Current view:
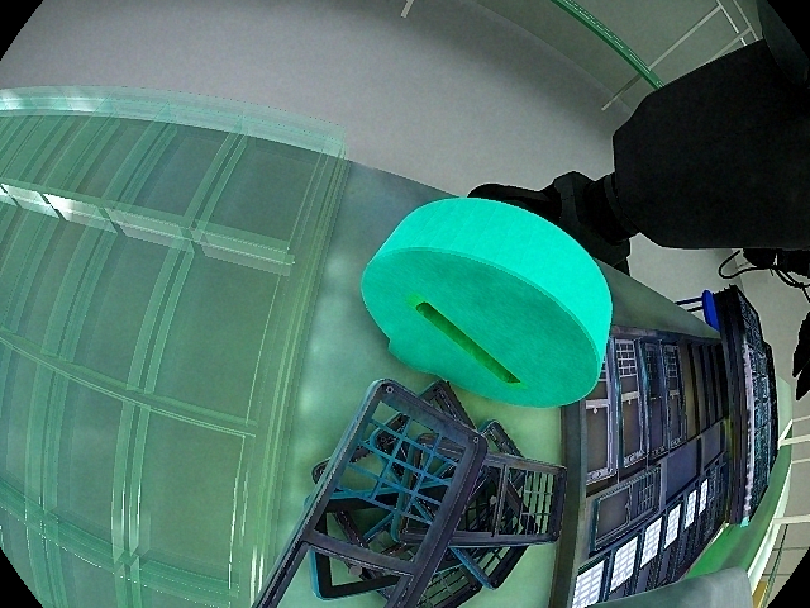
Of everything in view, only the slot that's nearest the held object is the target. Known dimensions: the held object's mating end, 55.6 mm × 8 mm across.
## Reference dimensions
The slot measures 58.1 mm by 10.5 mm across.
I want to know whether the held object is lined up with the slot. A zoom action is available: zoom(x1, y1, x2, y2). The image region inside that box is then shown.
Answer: zoom(210, 168, 650, 608)
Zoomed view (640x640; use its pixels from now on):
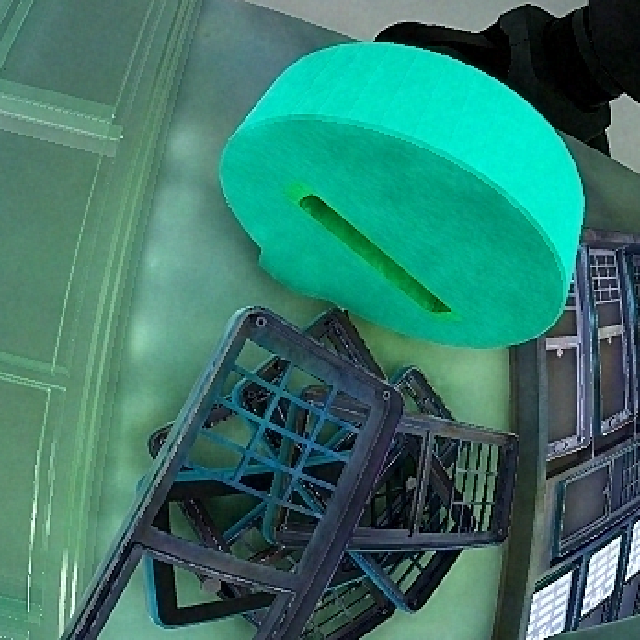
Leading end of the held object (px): (331, 351)
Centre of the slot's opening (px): (378, 260)
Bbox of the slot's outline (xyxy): [294, 193, 453, 313]
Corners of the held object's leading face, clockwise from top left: (244, 303), (257, 300), (407, 391), (389, 389)
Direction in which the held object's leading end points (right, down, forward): [0.41, -0.77, 0.48]
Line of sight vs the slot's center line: 64°
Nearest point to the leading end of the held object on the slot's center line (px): (330, 356)
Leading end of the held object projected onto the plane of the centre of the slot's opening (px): (381, 252)

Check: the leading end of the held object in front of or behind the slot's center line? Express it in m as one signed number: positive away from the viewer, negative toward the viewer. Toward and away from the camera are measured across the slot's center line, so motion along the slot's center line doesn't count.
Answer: -0.0052

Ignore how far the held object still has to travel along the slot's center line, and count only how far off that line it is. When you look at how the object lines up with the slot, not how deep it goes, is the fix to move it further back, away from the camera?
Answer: Yes

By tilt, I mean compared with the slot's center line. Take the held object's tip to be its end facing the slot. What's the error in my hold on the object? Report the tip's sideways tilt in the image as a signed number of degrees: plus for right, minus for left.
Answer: -5°

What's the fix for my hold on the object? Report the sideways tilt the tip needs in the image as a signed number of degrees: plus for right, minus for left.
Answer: 5°

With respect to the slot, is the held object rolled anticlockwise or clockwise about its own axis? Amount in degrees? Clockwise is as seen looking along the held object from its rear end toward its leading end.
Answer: Clockwise, 1°

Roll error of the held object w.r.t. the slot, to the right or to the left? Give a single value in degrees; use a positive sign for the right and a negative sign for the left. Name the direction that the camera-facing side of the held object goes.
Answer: 1

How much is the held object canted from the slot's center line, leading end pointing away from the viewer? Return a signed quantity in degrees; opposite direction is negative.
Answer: 1
